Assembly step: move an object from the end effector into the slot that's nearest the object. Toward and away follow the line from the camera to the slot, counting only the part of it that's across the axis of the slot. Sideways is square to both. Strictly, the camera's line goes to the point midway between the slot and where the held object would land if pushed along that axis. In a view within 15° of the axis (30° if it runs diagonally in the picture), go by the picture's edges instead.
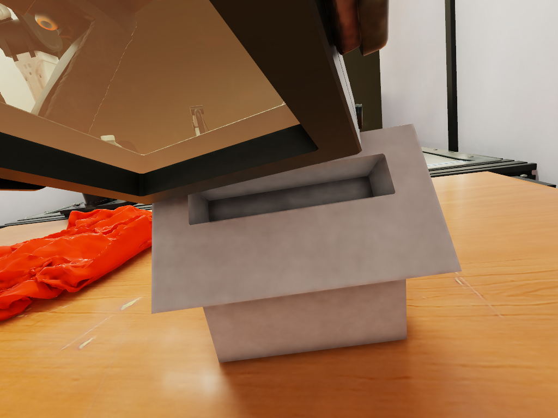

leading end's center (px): (231, 162)
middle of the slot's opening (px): (287, 189)
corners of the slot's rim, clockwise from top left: (187, 184), (384, 153), (395, 193), (188, 225)
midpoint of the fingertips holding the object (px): (120, 133)
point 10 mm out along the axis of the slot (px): (285, 178)
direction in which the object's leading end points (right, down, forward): [0.42, 0.15, 0.89]
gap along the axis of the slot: 18 mm
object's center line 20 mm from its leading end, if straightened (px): (205, 118)
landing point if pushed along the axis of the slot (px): (245, 184)
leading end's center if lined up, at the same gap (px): (283, 166)

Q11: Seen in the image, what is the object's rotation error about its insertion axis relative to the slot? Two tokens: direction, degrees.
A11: clockwise 4

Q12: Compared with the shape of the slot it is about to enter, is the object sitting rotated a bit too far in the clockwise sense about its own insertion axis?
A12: Yes

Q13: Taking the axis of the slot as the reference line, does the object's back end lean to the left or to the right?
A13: left

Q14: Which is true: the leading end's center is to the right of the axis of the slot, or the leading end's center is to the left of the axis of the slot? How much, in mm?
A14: left, 13 mm

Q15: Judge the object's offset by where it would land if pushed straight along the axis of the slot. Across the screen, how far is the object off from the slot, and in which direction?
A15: 13 mm to the left

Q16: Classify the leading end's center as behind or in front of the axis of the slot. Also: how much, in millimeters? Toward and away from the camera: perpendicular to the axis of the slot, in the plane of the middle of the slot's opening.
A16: behind, 7 mm
